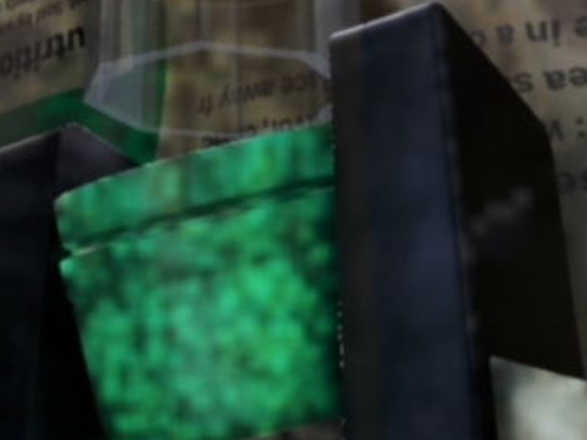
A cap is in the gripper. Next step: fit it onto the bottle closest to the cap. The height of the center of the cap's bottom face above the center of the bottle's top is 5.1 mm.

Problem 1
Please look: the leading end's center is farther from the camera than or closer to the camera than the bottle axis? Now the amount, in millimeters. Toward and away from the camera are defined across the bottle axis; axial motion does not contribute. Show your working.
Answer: Leading end at (222, 161), bottle at (220, 96)
Gap along the axis ≈ 5.1 mm
Pushed straight on, it lands at (222, 95)
Its miss has a component of 0.3 px closer to the camera
Scale that way ≈ 4.67 px/mm
Offset = 0.3 / 4.67 = 0.1 mm
So: closer, 0.1 mm

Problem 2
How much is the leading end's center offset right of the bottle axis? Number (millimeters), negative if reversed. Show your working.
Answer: Leading end at (222, 161), bottle at (220, 96)
Gap along the axis ≈ 5.1 mm
Pushed straight on, it lands at (222, 95)
Its miss has a component of 1.9 px right
Scale that way ≈ 13.54 px/mm
Offset = 1.9 / 13.54 = 0.1 mm
So: 0.1

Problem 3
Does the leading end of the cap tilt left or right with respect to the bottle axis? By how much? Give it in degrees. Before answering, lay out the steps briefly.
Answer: Leading end at (222, 161)
10 mm back along its center line: (256, 298)
If it were straight, that would be at (223, 300)
The difference has a component of 33.9 px right
At about 14.29 px/mm, that's 33.9 / 14.29 = 2.4 mm
Its tail end leans asin(2.4 / 10) = 14° that way, so its leading end points left
So: left, 14°

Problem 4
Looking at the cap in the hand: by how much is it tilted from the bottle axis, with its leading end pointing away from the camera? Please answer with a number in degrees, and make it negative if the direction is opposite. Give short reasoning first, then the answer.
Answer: If it were straight, the cap would be seen about 73° from end-on
It's seen about 85° from end-on
Its tail end leans 85 - 73 = 12° farther from the camera, so its leading end points closer to the camera
So: -12

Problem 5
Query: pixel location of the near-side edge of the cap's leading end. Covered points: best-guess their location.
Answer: (232, 141)

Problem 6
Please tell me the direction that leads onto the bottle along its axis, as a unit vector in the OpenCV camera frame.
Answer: [0.01, -0.94, 0.35]

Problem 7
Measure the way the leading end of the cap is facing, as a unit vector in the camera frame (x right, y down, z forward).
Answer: [-0.24, -0.96, 0.15]

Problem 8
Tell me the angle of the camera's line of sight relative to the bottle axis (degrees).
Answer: 70°

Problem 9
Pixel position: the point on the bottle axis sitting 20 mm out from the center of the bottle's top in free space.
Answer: (221, 373)

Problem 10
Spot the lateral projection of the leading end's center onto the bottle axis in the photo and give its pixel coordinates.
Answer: (220, 161)
